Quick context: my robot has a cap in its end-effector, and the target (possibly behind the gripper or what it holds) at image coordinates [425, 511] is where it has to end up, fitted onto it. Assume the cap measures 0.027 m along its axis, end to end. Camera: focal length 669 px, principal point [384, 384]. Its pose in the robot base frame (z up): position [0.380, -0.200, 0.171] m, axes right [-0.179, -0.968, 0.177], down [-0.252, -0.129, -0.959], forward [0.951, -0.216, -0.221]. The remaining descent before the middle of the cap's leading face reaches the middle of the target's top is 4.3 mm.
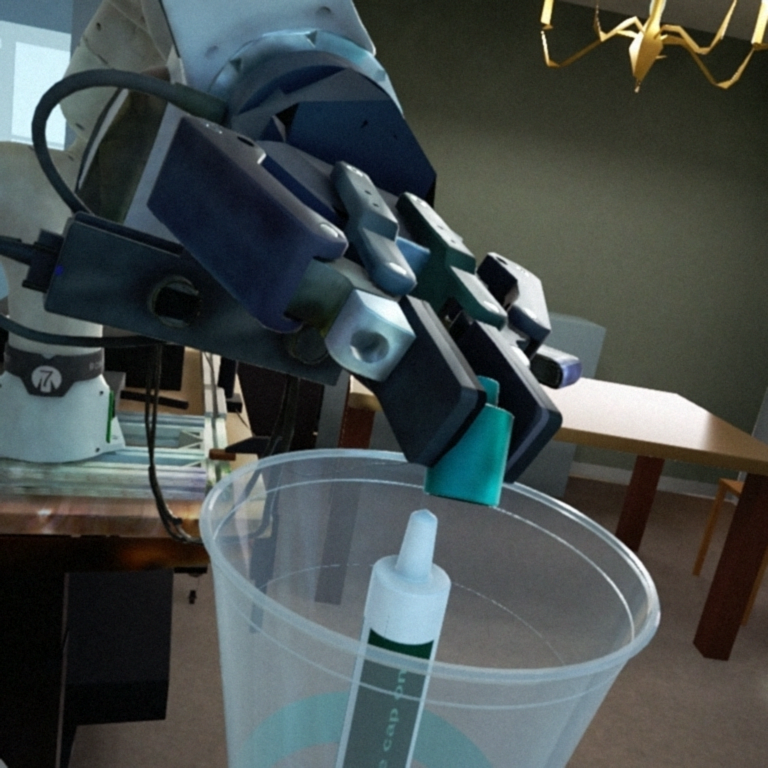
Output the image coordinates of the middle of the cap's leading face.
[459, 500]
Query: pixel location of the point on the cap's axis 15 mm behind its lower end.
[470, 433]
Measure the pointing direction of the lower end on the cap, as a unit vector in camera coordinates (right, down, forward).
[-0.17, 0.97, -0.18]
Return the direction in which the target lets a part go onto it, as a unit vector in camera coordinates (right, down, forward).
[-0.18, 0.96, 0.22]
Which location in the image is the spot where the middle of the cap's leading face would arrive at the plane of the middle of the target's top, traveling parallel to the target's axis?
[455, 518]
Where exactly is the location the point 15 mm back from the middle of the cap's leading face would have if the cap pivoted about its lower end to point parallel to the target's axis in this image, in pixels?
[473, 436]
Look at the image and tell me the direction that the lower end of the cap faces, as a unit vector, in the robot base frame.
[-0.38, 0.08, -0.92]
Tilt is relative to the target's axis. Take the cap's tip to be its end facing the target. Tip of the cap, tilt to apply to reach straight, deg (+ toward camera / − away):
-23°
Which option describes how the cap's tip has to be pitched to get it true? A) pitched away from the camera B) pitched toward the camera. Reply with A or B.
A
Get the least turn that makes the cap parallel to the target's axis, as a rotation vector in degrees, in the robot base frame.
[-5, -22, 0]
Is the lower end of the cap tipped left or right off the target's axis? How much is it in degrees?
right, 3 deg
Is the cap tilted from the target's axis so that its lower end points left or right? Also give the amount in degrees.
right, 3 deg
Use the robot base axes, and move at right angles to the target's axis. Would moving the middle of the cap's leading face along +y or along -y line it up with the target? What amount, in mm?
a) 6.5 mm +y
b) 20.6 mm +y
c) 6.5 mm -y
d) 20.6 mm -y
a
